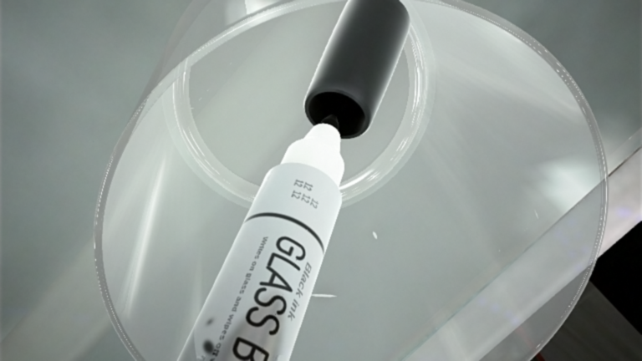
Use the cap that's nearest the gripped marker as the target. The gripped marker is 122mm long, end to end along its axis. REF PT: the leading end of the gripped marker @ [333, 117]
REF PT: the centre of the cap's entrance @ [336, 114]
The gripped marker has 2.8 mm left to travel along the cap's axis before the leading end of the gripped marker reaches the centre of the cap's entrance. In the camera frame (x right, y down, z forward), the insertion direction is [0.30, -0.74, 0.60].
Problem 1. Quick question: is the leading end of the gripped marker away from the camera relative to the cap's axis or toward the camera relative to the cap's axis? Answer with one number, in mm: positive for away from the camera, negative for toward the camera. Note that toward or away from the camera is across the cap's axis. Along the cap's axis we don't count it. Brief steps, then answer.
Leading end at [333, 117], cap at [336, 114]
Gap along the axis ≈ 2.8 mm
Pushed straight in, it lands at [336, 108]
Its miss has a component of 5.5 px toward the camera
Scale that way ≈ 3.09 px/mm
Offset = 5.5 / 3.09 = 1.8 mm
Final answer: -1.8
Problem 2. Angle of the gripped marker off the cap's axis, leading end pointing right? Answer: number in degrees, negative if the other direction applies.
-1
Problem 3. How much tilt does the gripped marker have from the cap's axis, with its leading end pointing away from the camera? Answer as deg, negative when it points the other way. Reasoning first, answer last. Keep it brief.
If it were straight, the gripped marker would be seen about 47° from end-on
It's seen about 41° from end-on
Its rear end leans 47 - 41 = 6° toward the camera, so its leading end points away from the camera
Final answer: 6
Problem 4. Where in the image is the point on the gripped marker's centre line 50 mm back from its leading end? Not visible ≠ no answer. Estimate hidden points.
[258, 301]
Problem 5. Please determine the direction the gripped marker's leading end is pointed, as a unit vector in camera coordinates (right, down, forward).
[0.26, -0.68, 0.69]
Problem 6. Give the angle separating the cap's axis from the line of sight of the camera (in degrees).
47°
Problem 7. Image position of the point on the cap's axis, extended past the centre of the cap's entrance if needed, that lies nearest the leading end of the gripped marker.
[333, 122]
